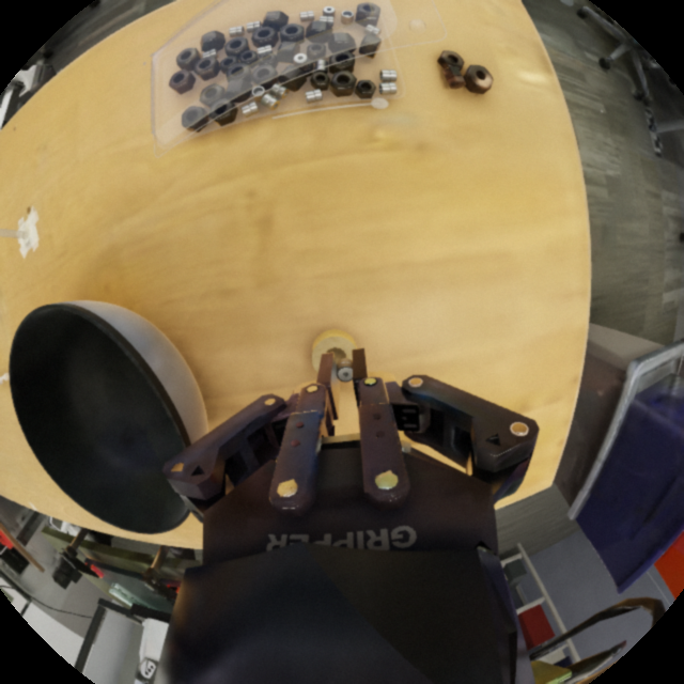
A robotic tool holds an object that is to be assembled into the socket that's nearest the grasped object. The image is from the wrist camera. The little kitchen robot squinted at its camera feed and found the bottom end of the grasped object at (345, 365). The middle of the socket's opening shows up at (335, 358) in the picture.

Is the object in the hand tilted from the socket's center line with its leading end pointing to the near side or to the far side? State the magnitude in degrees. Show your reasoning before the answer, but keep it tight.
If it were straight, the object would be seen about 24° from end-on
It's seen about 27° from end-on
Its back end leans 27 - 24 = 3° to the far side, so its leading end points to the near side
Answer: 3° to the near side
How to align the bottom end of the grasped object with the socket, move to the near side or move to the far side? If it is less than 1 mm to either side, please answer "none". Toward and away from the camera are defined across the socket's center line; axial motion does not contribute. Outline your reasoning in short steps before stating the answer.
Leading end at (345, 365), socket at (335, 358)
Gap along the axis ≈ 22.8 mm
Pushed straight in, it lands at (343, 352)
Its miss has a component of 5.6 px to the near side
Scale that way ≈ 1.42 px/mm
Offset = 5.6 / 1.42 = 3.9 mm
Answer: far side
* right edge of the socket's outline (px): (346, 357)
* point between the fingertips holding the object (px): (345, 366)
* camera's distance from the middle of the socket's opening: 19.2 cm
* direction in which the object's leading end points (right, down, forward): [0.00, -0.38, 0.92]
